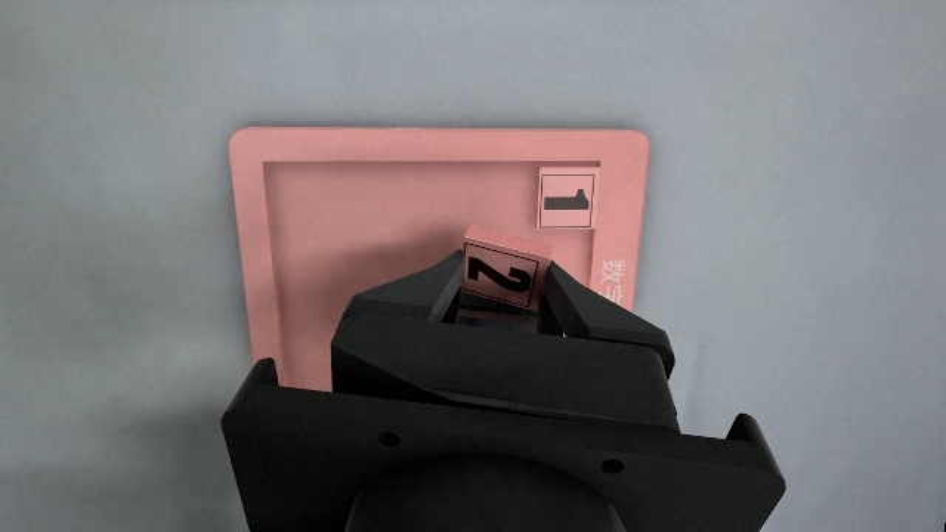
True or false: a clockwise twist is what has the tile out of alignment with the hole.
True
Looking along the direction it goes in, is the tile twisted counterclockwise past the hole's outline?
No.
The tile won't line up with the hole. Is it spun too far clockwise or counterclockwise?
It's spun 11.4° too far clockwise.
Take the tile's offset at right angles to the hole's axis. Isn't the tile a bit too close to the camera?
Yes
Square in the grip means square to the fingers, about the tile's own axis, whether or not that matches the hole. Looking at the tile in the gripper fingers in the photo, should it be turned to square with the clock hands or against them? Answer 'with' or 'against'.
against
